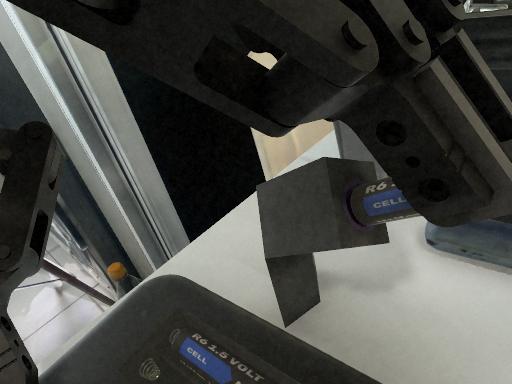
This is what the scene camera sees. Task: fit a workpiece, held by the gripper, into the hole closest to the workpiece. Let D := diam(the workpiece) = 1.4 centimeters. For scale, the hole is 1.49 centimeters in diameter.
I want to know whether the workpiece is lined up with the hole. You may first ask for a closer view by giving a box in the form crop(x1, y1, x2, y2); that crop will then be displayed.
crop(330, 160, 430, 260)
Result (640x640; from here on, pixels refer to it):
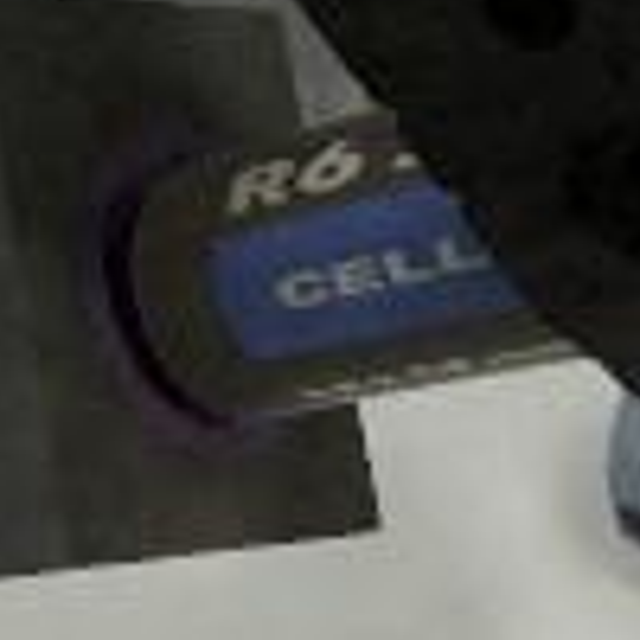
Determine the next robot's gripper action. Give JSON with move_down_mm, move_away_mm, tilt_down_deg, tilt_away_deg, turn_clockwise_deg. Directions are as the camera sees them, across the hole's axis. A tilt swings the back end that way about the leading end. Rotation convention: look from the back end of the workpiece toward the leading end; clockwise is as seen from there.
{"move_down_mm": -0.5, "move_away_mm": -0.4, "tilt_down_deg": 0, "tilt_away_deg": 0, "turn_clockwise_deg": 0}
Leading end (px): (213, 293)
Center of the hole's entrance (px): (199, 287)
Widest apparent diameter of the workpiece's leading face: 262 px
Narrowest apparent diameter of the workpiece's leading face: 161 px
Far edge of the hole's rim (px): (281, 267)
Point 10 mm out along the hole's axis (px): (360, 248)
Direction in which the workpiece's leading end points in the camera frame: [-0.56, 0.23, 0.79]
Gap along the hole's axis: 0 mm
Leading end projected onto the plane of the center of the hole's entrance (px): (206, 294)
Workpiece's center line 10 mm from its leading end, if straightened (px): (375, 254)
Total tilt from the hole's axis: 0°
